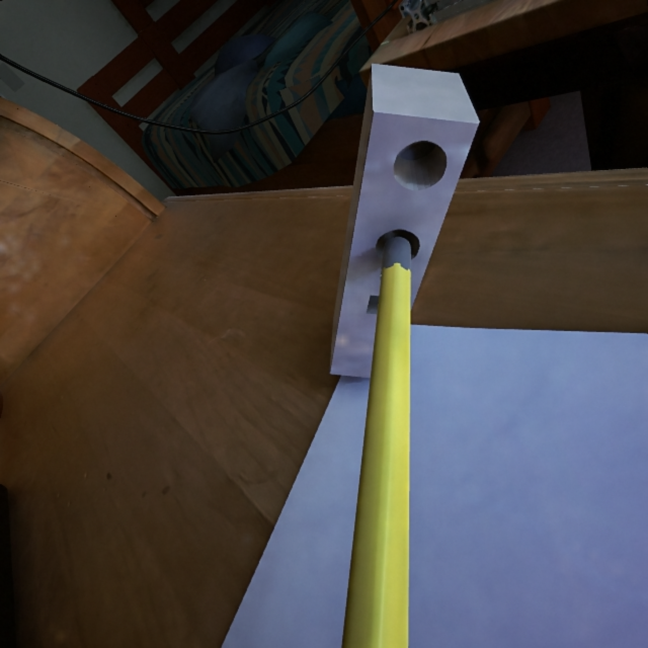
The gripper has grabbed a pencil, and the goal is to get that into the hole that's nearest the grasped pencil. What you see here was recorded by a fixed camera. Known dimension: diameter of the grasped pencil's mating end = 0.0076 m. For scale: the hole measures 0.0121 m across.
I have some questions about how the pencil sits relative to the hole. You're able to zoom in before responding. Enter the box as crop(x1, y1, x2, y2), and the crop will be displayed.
crop(340, 200, 470, 330)
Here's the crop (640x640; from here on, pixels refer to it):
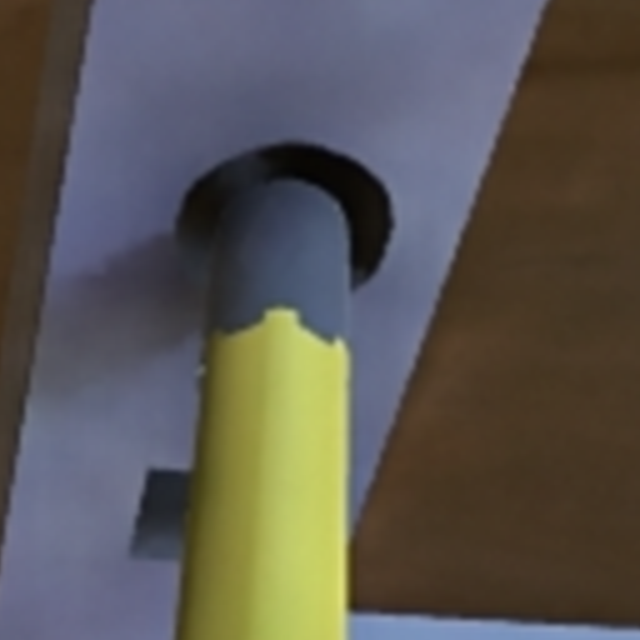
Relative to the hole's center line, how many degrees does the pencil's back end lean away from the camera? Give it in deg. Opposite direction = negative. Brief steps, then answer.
If it were straight, the pencil would be seen about 39° from end-on
It's seen about 29° from end-on
Its back end leans 39 - 29 = 10° toward the camera, so its leading end points away from the camera
Answer: -10
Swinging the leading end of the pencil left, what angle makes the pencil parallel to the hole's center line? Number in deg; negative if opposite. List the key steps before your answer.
Leading end at (281, 232)
20 mm back along its center line: (269, 440)
If it were straight, that would be at (302, 493)
The difference has a component of 28.3 px left
At about 21.22 px/mm, that's 28.3 / 21.22 = 1.3 mm
Its back end leans asin(1.3 / 20) = 4° that way, so its leading end points right
Answer: 4
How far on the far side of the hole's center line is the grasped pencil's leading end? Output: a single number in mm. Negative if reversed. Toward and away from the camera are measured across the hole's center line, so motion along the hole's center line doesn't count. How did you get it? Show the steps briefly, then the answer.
Leading end at (281, 232), hole at (282, 232)
Gap along the axis ≈ 0.6 mm
Pushed straight in, it lands at (280, 225)
Its miss has a component of 7.5 px toward the camera
Scale that way ≈ 14.31 px/mm
Offset = 7.5 / 14.31 = 0.5 mm
Answer: -0.5
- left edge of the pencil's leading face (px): (215, 238)
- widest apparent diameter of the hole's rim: 222 px
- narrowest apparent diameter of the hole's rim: 169 px
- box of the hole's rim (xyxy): [174, 142, 393, 315]
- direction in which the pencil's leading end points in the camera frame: [0.17, -0.64, 0.75]
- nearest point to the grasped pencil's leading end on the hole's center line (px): (283, 239)
